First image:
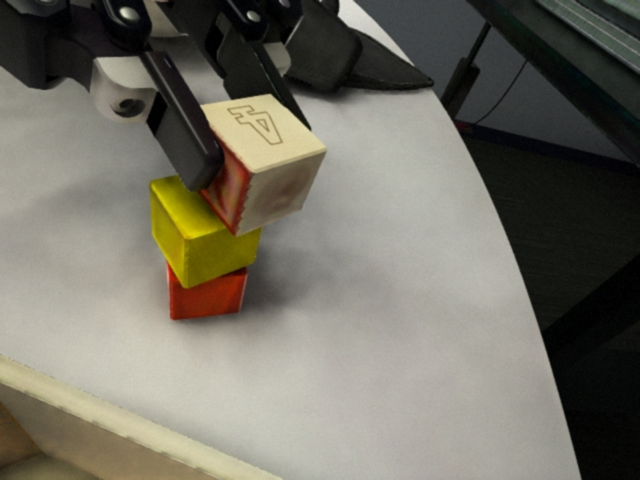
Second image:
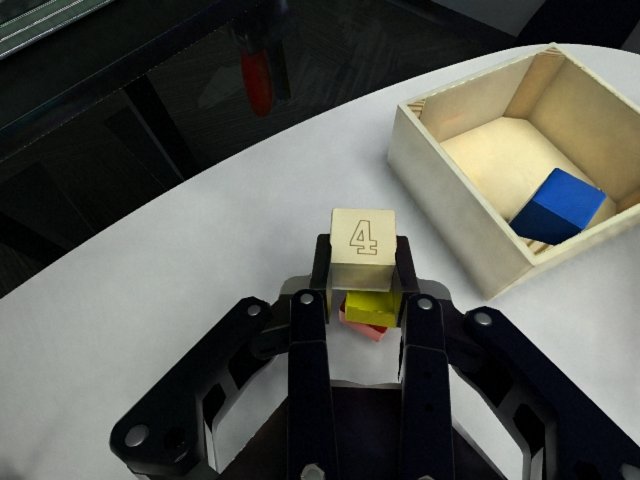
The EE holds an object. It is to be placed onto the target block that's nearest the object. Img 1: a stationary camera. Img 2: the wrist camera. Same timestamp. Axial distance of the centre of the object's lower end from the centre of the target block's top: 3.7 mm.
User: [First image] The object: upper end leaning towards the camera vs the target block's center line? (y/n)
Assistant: Yes

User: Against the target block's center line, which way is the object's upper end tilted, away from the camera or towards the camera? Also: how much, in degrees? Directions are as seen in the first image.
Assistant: 3.9° towards

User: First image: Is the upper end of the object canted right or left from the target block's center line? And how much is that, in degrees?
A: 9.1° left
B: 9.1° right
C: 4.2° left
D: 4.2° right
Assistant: D

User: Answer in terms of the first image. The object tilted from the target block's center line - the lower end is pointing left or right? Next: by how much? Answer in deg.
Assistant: 4.2° left

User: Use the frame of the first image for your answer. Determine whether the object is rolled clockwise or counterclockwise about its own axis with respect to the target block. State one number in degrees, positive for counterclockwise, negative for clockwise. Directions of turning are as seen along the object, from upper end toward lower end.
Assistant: 6.4

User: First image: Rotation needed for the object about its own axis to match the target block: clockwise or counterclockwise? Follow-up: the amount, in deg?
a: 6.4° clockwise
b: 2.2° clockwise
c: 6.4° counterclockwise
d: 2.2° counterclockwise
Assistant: a

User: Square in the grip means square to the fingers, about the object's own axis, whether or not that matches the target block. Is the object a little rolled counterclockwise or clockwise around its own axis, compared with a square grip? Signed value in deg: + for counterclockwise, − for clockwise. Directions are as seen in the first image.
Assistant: -0.4

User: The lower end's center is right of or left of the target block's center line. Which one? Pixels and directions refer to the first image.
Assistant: Right
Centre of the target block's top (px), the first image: [208, 196]
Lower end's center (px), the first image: [245, 194]
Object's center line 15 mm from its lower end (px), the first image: [254, 162]
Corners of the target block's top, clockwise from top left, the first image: [147, 179], [226, 162], [268, 213], [185, 239]
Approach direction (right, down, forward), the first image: [-0.25, 0.67, 0.70]
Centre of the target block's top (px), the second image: [378, 282]
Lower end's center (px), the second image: [360, 264]
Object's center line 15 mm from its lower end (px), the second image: [361, 249]
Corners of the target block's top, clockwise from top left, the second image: [353, 252], [410, 260], [406, 316], [344, 307]
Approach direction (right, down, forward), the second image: [0.06, 0.45, 0.89]
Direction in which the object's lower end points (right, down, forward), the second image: [0.06, 0.54, 0.84]
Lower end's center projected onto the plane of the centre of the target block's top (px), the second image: [360, 267]
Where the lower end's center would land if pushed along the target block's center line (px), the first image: [244, 202]

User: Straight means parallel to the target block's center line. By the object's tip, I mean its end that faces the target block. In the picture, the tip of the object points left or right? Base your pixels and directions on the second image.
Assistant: right

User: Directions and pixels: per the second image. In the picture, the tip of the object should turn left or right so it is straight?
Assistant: left
